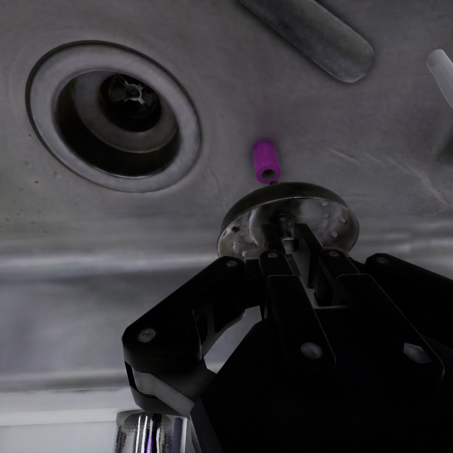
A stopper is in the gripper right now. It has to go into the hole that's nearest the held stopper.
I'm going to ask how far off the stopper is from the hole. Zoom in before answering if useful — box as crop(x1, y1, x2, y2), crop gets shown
crop(220, 130, 320, 230)
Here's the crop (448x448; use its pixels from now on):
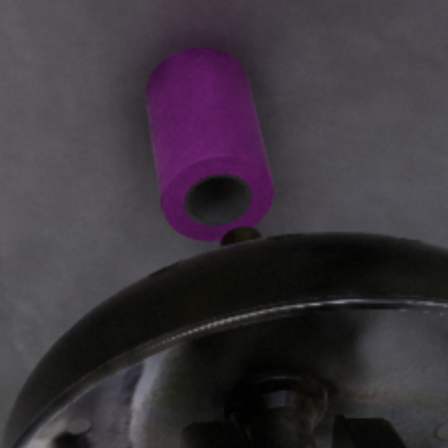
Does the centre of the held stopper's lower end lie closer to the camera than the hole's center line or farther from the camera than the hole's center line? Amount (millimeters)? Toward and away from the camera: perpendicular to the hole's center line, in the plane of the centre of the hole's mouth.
4 mm farther
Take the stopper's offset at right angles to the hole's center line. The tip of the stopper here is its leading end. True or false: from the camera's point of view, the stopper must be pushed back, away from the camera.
False
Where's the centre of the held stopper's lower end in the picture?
(240, 238)
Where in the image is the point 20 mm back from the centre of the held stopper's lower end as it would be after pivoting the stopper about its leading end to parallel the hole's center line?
(260, 335)
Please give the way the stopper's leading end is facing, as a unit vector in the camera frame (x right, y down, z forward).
[-0.04, -0.78, 0.63]
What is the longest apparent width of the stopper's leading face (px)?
46
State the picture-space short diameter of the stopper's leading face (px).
32
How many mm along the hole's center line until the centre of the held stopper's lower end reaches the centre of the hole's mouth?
6 mm
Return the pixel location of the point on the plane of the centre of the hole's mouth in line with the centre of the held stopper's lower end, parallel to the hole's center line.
(235, 214)
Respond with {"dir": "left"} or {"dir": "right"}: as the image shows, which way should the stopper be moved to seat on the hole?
{"dir": "left"}
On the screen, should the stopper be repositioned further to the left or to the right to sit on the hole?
It should be repositioned further to the left.
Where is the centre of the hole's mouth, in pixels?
(217, 200)
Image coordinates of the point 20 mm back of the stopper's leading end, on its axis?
(260, 335)
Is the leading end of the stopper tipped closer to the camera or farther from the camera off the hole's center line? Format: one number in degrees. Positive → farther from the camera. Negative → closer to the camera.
0
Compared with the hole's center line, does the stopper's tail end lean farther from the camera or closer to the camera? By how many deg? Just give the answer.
0 degrees
